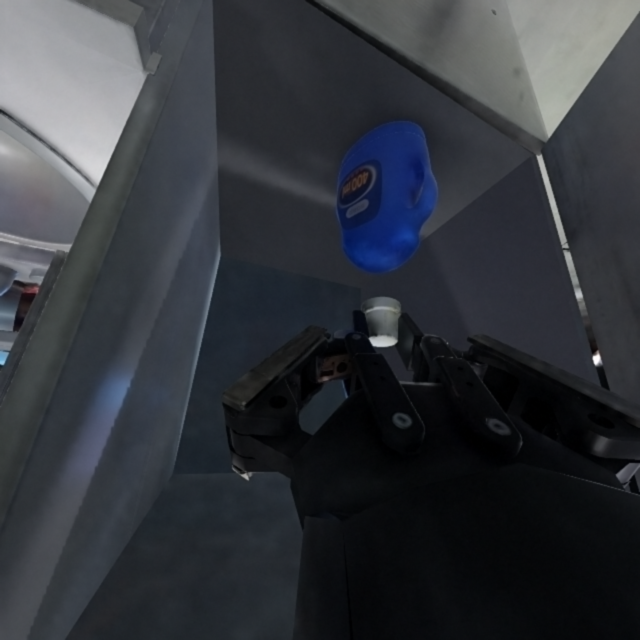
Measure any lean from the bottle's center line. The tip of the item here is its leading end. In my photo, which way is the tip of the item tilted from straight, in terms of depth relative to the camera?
Away from the camera

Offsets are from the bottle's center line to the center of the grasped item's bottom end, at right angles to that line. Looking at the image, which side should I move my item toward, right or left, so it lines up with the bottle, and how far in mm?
Right, 2.3 mm
